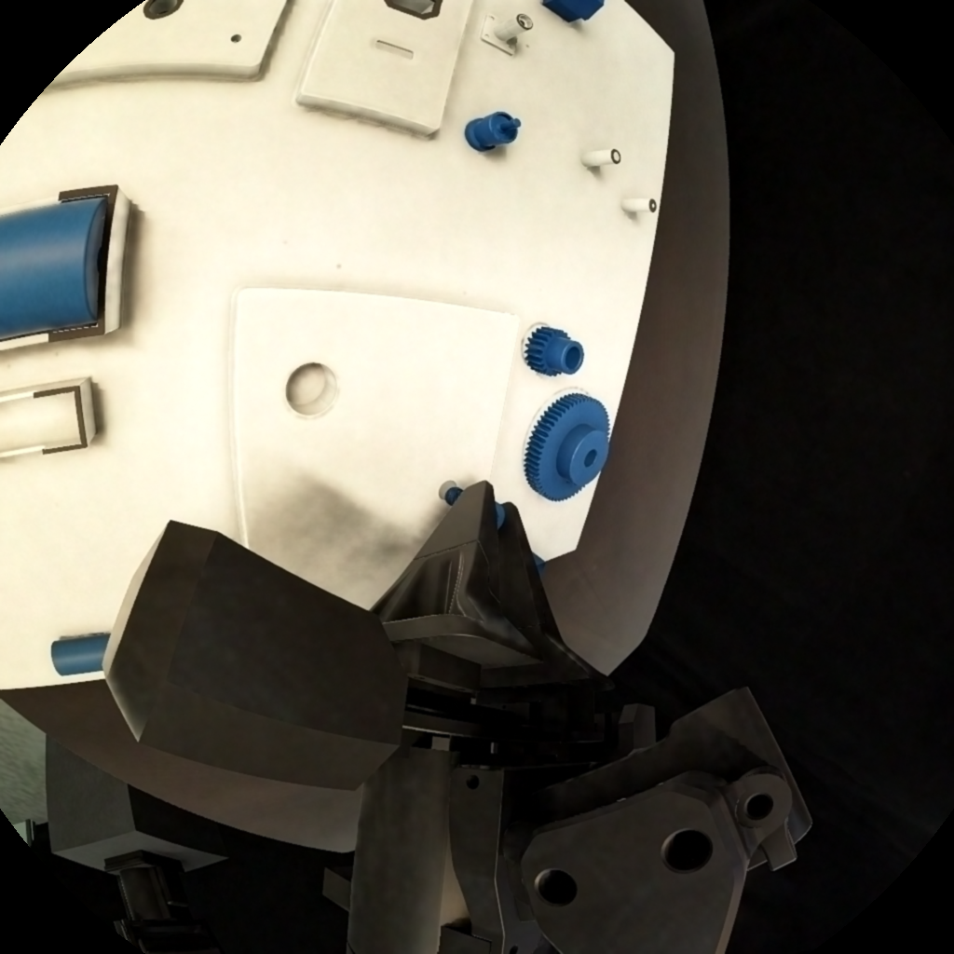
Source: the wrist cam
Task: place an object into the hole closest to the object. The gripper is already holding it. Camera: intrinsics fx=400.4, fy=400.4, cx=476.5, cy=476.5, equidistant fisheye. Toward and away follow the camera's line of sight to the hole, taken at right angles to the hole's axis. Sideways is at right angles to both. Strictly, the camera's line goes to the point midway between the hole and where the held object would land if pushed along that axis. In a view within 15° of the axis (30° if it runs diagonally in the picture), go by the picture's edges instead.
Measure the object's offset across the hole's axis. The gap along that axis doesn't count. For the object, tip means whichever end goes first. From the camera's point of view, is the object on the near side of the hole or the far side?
The far side.

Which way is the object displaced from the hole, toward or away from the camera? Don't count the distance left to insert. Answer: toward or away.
away

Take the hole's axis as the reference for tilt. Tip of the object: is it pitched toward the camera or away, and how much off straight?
Away, 10°
